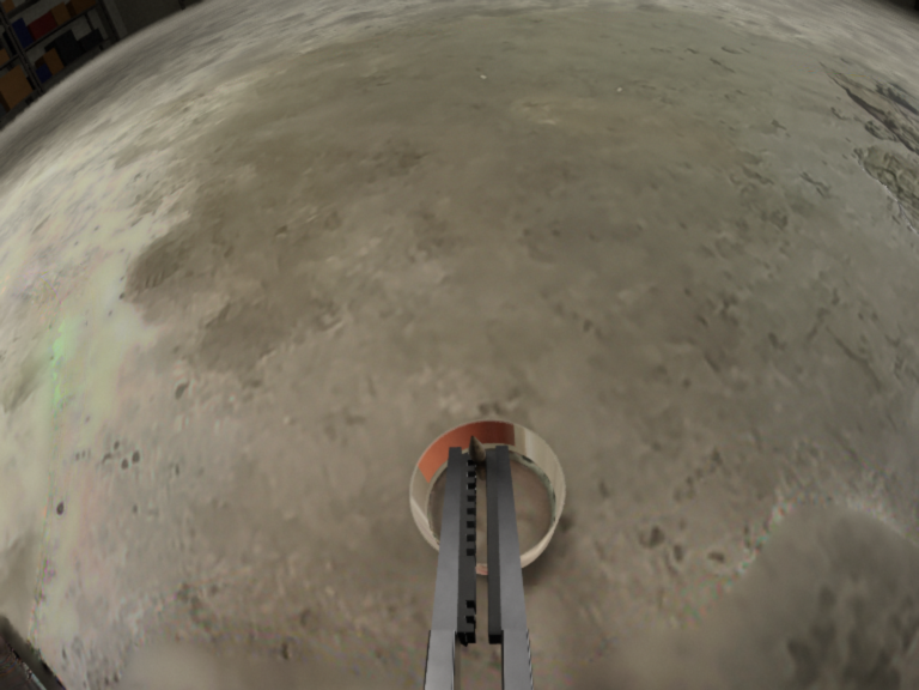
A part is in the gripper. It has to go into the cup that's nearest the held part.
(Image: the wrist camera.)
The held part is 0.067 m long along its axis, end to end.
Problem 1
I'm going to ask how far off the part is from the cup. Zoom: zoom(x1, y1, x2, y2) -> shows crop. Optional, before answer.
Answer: zoom(350, 330, 620, 600)
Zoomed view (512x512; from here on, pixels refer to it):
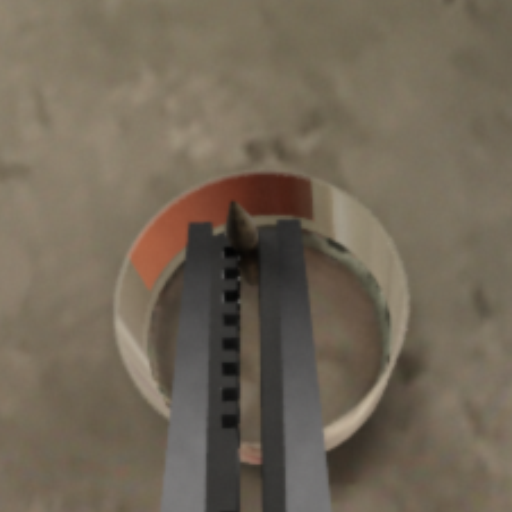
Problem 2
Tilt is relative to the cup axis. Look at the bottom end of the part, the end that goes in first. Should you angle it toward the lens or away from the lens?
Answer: toward
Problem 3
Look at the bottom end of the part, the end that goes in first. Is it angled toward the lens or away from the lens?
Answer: away
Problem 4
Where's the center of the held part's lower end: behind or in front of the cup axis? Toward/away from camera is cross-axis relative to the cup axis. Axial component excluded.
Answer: behind
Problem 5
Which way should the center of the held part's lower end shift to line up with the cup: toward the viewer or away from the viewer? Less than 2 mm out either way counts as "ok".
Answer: toward
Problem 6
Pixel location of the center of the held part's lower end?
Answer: (255, 275)
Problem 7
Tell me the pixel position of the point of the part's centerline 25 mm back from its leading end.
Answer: (249, 256)
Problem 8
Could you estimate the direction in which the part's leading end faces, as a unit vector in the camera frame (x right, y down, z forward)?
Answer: [0.09, 0.41, 0.91]
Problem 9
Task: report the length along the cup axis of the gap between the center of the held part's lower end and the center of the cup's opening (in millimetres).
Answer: 1.4
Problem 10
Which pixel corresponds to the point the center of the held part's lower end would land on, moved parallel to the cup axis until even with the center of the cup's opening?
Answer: (255, 277)
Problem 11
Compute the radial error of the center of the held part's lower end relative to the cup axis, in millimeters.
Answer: 5.0
